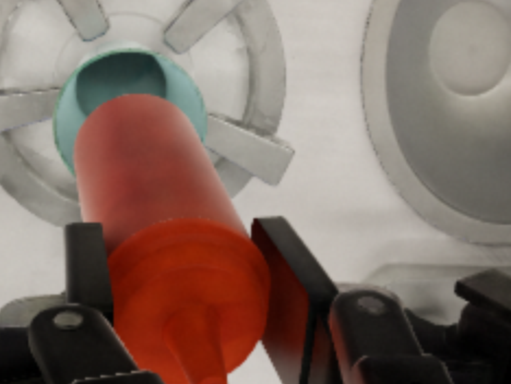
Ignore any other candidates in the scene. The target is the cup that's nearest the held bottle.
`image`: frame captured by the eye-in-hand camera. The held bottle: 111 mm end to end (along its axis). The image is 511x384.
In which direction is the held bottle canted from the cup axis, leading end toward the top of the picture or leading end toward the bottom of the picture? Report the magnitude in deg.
Up, 5.7°
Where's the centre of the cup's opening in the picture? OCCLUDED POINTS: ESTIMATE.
[130, 125]
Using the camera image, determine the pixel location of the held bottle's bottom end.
[135, 152]
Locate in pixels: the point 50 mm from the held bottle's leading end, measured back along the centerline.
[160, 229]
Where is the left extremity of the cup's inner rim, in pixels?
[55, 123]
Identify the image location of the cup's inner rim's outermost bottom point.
[127, 196]
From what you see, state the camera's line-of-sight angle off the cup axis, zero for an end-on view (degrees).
13.1°
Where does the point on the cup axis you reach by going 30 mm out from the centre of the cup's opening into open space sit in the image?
[136, 148]
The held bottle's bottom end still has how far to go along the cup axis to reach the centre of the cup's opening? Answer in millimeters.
Unclear from nearly end-on: roughly 24 to 52 mm. A side view would settle it.
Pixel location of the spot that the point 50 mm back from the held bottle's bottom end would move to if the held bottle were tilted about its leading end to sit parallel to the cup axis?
[150, 208]
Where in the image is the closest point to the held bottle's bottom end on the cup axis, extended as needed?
[137, 152]
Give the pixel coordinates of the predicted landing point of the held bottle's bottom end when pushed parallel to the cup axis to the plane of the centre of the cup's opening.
[128, 125]
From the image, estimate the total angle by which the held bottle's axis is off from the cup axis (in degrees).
6.5°
